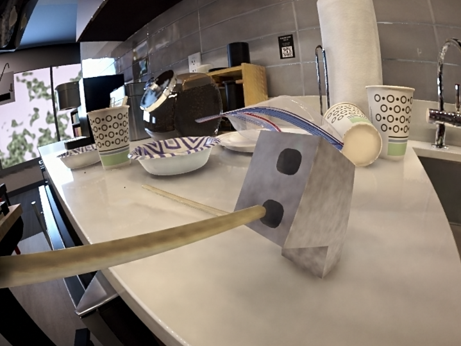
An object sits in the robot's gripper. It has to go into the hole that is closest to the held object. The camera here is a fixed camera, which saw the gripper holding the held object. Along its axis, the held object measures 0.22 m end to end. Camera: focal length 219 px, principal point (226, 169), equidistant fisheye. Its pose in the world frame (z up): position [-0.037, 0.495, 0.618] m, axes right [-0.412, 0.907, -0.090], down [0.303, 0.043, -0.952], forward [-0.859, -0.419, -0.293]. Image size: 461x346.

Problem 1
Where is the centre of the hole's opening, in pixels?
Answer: (271, 213)
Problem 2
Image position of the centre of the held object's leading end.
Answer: (260, 211)
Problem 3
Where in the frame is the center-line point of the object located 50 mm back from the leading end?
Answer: (137, 246)
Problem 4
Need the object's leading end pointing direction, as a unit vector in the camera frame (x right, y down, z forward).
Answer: [0.66, -0.03, 0.75]
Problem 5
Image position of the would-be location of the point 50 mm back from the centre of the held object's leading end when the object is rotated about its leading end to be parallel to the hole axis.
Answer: (127, 182)
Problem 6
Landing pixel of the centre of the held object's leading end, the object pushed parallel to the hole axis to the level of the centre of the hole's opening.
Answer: (264, 211)
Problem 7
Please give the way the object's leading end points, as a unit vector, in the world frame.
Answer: [-0.93, 0.28, -0.25]
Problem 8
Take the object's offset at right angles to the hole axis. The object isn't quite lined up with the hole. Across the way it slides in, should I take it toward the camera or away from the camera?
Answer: toward
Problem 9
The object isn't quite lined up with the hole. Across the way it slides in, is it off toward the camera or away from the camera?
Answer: away
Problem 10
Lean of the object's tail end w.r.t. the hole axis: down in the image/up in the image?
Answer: down
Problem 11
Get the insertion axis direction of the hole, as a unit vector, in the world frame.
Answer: [-0.75, 0.45, -0.48]
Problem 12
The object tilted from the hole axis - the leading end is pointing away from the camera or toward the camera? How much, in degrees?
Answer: away, 11.3 degrees
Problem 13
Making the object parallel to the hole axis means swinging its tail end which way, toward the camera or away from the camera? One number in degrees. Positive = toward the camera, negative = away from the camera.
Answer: -11.3
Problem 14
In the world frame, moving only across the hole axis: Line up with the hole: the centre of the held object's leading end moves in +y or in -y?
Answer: +y
